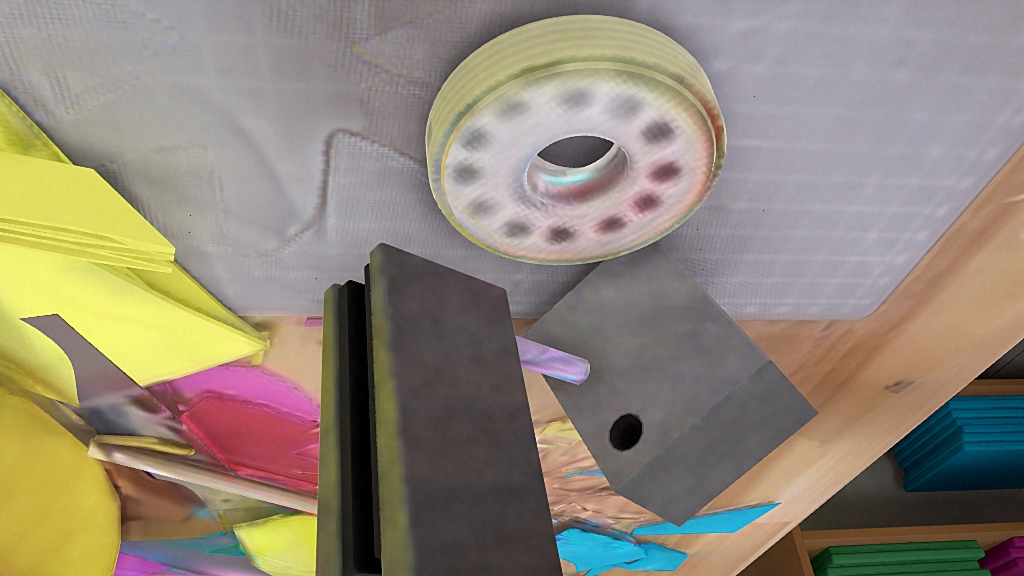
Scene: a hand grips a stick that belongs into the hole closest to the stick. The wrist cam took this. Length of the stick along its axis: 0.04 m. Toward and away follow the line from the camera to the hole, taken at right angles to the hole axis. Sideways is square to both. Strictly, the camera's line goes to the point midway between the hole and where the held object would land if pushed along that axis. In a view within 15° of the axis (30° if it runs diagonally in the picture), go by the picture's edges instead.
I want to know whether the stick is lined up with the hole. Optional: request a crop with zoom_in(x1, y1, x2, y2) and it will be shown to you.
zoom_in(490, 310, 680, 500)
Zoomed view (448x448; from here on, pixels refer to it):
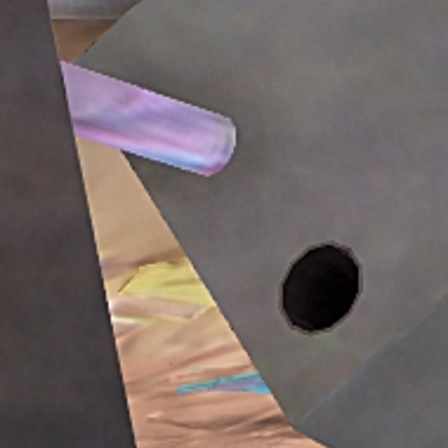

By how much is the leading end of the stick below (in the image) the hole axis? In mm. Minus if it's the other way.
-5.3

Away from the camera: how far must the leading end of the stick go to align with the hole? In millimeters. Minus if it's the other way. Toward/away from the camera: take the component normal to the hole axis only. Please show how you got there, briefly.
Leading end at [214, 146], hole at [320, 288]
Gap along the axis ≈ 11.1 mm
Pushed straight in, it lands at [272, 187]
Its miss has a component of 96.2 px further from the camera
Scale that way ≈ 8.68 px/mm
Offset = 96.2 / 8.68 = 11.1 mm
Final answer: -11.1

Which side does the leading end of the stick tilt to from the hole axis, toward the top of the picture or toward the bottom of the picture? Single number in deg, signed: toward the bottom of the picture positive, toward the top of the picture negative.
-12

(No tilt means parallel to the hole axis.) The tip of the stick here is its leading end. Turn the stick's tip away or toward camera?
away

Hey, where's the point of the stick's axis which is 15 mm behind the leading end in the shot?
[100, 108]

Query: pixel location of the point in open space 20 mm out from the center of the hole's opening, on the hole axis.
[211, 215]

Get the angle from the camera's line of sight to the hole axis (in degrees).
34°

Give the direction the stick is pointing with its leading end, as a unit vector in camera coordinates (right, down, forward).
[0.73, 0.29, 0.62]

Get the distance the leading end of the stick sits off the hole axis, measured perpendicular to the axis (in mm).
12.3 mm

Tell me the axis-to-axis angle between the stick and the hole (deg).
13°
